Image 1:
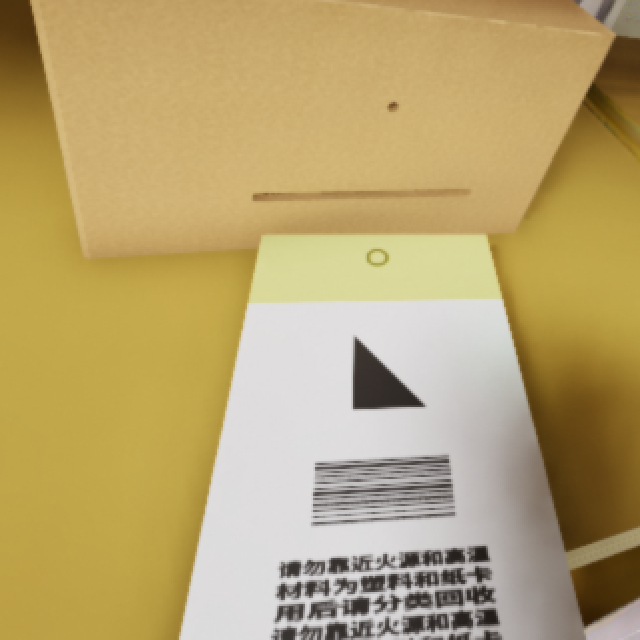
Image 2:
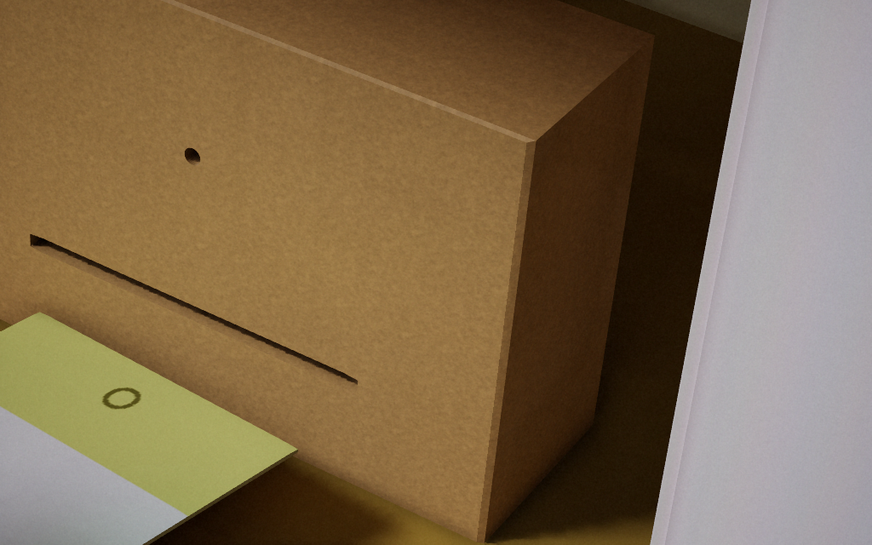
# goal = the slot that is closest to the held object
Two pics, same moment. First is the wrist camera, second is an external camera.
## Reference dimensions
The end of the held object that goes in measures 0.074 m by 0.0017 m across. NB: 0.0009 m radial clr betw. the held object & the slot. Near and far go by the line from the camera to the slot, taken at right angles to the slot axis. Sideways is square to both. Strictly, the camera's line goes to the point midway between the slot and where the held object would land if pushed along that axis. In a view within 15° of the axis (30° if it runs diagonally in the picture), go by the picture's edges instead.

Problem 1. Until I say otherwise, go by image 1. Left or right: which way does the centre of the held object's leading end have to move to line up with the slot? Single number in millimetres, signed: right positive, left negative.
2.3
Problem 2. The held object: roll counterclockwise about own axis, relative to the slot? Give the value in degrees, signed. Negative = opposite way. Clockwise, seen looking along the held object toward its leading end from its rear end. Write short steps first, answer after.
Across its leading end, its midline runs from (269, 235) to (478, 234)
Matched to the slot, that would run from (269, 223) to (474, 245)
So it's rolled about 9° counterclockwise
=> 9
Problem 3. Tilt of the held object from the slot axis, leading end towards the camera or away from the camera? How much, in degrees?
away, 3°
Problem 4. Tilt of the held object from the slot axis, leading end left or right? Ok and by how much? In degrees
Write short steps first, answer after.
Leading end at (376, 234)
50 mm back along its center line: (380, 383)
If it were straight, that would be at (422, 376)
The difference has a component of 41.5 px left
At about 3.92 px/mm, that's 41.5 / 3.92 = 10.6 mm
Its rear end leans asin(10.6 / 50) = 12° that way, so its leading end points right
=> right, 12°
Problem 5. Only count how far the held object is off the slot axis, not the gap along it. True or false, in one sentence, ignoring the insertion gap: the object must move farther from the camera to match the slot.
False, it must not move farther from the camera.
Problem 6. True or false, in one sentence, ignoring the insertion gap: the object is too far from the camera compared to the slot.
True, it is too far from the camera.
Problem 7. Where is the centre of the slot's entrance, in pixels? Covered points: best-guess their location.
(371, 194)
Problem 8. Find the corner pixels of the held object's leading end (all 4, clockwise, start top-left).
(269, 234), (478, 233), (478, 235), (270, 236)
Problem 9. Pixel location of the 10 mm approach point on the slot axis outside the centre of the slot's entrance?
(378, 215)
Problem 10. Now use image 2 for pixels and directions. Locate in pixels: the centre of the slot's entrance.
(188, 311)
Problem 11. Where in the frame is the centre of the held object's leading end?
(162, 378)
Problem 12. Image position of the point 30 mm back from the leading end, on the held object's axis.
(36, 451)
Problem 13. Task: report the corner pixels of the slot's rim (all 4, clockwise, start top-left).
(29, 232), (358, 379), (356, 394), (30, 247)
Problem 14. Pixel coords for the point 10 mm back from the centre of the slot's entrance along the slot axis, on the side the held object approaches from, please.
(156, 336)
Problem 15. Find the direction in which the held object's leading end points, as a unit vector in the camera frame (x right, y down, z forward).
[0.69, -0.42, 0.60]
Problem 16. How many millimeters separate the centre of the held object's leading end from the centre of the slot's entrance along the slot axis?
10.0 mm
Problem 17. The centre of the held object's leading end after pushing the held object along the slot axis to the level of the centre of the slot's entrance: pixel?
(193, 351)
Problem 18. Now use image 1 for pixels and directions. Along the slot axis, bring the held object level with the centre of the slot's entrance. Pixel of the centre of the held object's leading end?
(370, 213)
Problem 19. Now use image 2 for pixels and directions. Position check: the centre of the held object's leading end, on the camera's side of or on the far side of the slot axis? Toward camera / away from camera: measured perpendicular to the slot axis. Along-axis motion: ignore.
far side
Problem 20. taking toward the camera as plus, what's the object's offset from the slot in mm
-6.4 mm
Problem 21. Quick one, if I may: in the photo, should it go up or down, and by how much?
Up, 6.6 mm
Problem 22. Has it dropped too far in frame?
Yes
